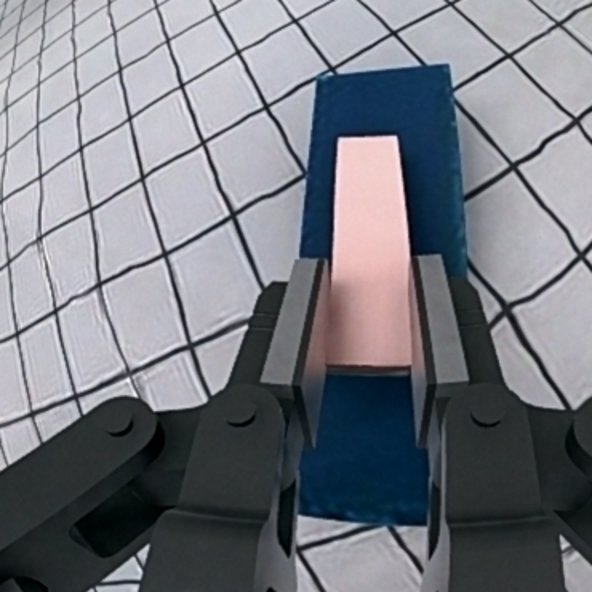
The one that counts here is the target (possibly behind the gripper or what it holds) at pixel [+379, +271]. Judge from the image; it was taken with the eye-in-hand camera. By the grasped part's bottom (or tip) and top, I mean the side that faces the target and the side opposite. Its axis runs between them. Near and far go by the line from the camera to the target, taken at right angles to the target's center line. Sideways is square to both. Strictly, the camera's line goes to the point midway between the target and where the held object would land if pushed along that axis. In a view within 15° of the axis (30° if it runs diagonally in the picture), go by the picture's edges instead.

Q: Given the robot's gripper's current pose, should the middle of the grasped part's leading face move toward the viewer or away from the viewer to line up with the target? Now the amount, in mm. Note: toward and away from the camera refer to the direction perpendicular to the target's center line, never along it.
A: Toward, 3.6 mm
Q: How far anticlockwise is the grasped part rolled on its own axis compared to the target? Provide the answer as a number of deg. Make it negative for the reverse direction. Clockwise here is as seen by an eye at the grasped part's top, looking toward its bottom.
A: 3
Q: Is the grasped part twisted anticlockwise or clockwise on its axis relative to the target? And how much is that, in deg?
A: Anticlockwise, 3 degrees
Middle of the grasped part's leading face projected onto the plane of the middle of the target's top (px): (377, 259)
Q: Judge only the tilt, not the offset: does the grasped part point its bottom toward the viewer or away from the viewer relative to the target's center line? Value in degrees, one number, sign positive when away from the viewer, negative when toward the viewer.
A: -9
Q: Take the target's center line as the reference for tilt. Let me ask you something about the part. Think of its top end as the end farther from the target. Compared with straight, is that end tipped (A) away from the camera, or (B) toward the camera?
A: A
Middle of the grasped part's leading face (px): (369, 244)
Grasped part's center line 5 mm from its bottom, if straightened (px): (366, 238)
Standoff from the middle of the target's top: 16.6 mm
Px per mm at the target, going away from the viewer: 3.1
